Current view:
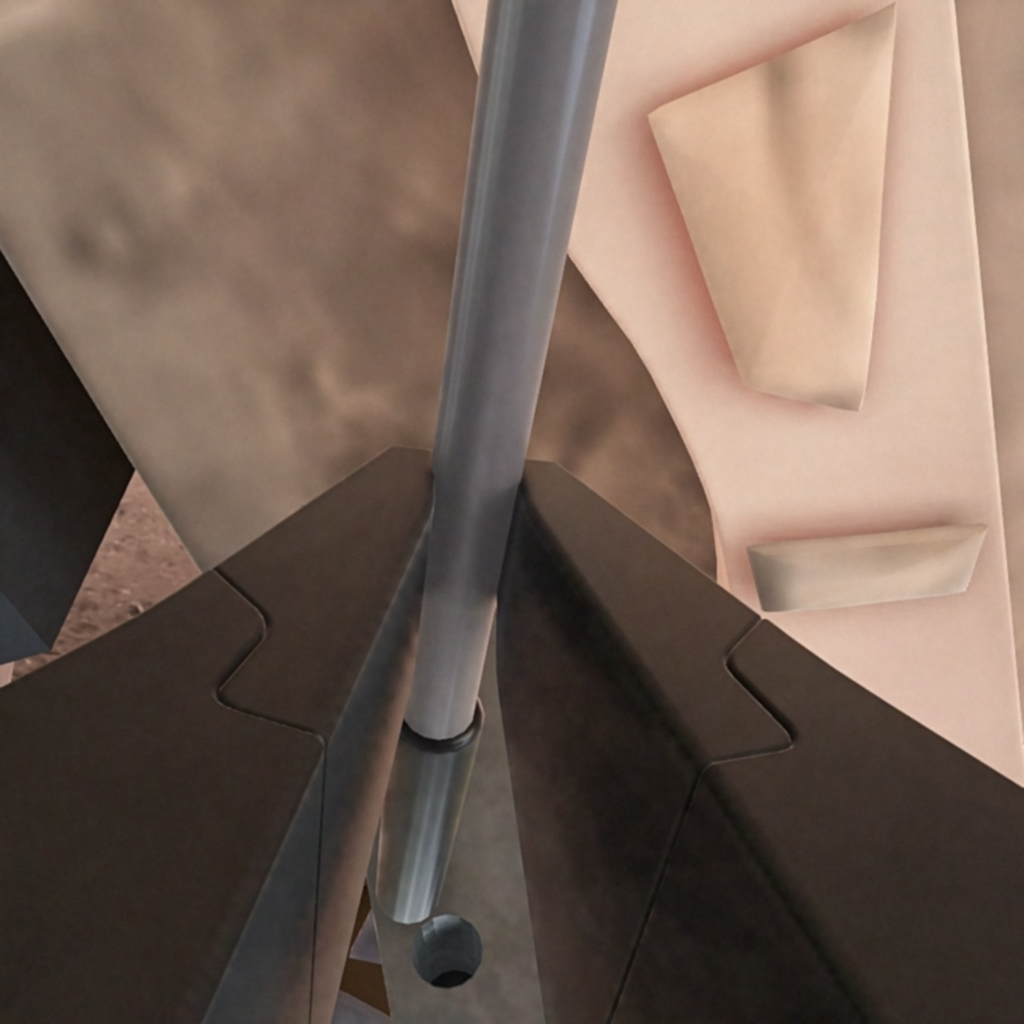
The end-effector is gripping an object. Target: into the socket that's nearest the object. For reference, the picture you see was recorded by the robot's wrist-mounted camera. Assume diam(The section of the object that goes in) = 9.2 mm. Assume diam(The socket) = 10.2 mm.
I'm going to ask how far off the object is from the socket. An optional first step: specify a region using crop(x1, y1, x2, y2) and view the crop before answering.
crop(270, 754, 540, 1024)
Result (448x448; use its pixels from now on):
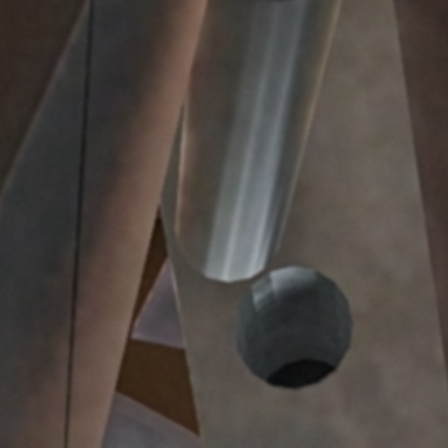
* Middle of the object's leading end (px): (227, 238)
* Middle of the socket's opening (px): (293, 326)
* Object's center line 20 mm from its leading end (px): (248, 111)
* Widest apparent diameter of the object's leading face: 107 px
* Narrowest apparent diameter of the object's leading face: 100 px
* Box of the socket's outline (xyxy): [233, 266, 353, 389]
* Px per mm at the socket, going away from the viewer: 11.7
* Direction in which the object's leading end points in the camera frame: [-0.14, 0.69, 0.71]
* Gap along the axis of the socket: 20.1 mm
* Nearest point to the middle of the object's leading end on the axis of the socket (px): (281, 246)
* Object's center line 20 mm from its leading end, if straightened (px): (206, 139)
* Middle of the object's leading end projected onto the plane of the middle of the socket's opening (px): (244, 319)
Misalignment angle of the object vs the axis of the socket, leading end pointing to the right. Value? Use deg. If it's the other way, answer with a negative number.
-9
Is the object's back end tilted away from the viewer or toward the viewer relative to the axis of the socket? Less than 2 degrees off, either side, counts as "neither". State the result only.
Away
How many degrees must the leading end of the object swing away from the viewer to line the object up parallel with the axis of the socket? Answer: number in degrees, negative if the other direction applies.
4
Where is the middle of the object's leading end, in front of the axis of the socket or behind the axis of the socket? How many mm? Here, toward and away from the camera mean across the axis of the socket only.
Behind, 1.6 mm
